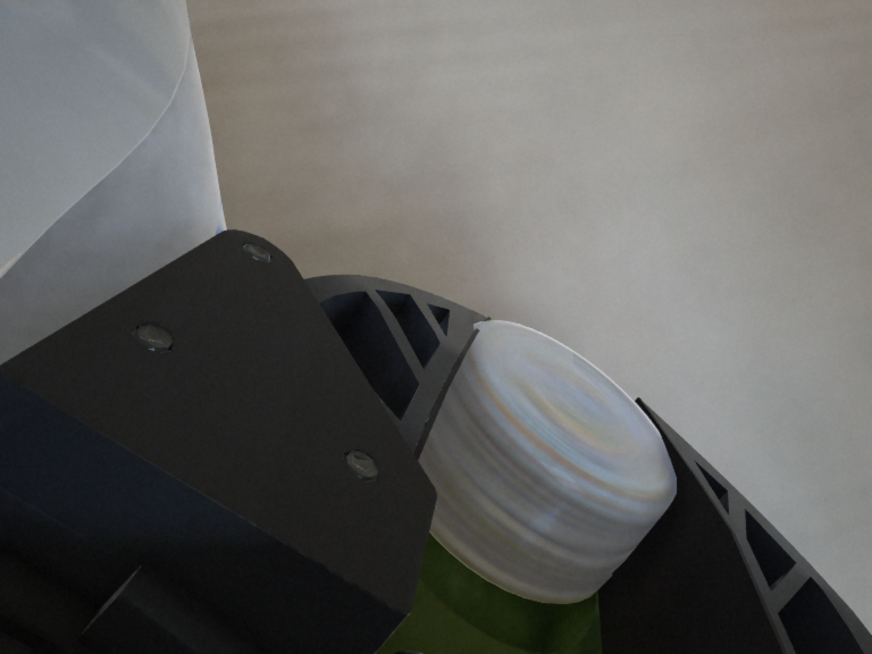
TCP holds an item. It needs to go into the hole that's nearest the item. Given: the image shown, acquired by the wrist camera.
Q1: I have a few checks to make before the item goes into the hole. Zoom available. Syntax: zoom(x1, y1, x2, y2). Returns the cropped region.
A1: zoom(220, 214, 660, 654)
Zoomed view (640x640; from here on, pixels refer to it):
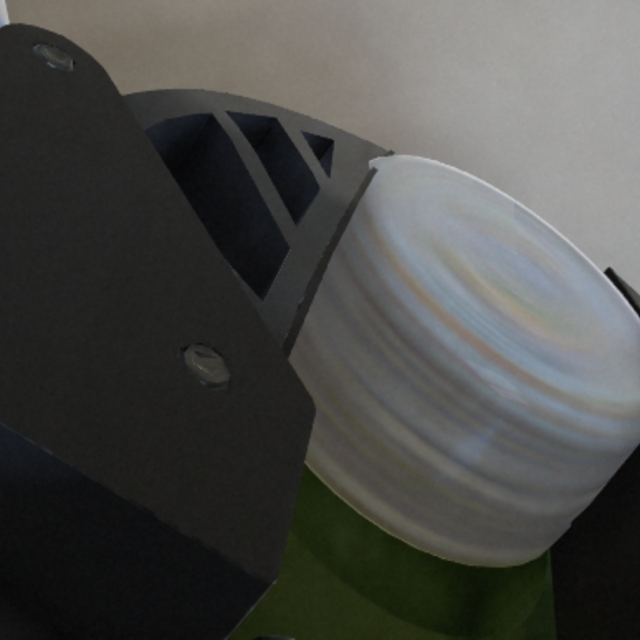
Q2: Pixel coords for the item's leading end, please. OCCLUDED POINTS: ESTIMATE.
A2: [404, 406]
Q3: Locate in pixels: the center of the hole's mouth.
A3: [388, 441]
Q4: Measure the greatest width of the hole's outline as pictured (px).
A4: 425
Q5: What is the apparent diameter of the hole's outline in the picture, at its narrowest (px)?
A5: 227
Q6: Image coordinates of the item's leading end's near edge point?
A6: [321, 486]
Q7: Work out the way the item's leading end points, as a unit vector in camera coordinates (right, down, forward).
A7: [-0.52, 0.75, 0.40]
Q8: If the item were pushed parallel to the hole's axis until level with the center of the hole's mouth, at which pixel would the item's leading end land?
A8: [385, 424]
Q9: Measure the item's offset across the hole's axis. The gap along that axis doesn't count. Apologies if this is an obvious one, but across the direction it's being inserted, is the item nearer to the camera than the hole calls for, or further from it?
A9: further
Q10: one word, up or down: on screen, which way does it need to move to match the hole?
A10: down
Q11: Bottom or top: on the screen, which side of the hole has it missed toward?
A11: top
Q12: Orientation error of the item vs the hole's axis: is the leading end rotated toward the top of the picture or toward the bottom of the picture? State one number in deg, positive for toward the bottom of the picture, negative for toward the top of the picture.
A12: 5
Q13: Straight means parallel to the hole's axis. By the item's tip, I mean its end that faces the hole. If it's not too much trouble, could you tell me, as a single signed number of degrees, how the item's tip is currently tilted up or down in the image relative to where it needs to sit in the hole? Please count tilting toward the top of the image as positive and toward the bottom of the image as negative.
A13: -5°
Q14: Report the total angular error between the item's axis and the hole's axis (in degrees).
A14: 5
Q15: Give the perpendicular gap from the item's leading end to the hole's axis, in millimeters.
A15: 2.5
